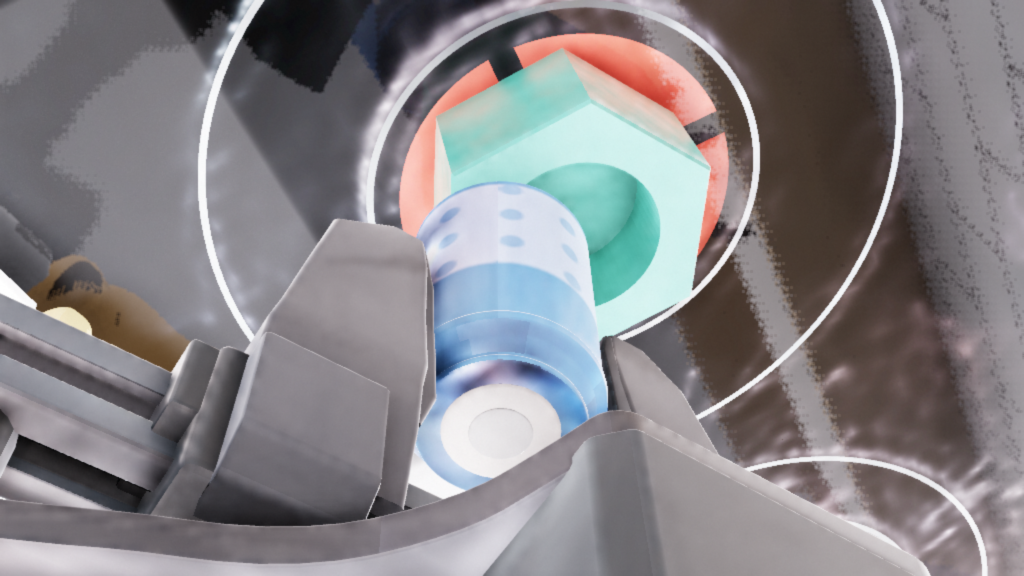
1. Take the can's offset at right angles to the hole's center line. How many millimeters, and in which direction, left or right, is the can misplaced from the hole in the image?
10.2 mm, left

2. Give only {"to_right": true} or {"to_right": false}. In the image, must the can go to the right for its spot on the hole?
{"to_right": true}

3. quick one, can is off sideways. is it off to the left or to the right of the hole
to the left

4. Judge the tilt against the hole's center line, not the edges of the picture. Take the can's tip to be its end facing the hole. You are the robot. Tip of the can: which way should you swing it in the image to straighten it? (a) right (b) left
b

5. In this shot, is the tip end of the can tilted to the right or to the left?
It's tilted to the right.

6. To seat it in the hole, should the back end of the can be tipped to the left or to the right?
right

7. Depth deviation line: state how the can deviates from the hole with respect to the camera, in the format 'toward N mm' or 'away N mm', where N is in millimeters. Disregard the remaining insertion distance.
toward 10.5 mm

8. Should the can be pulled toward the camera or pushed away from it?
pushed
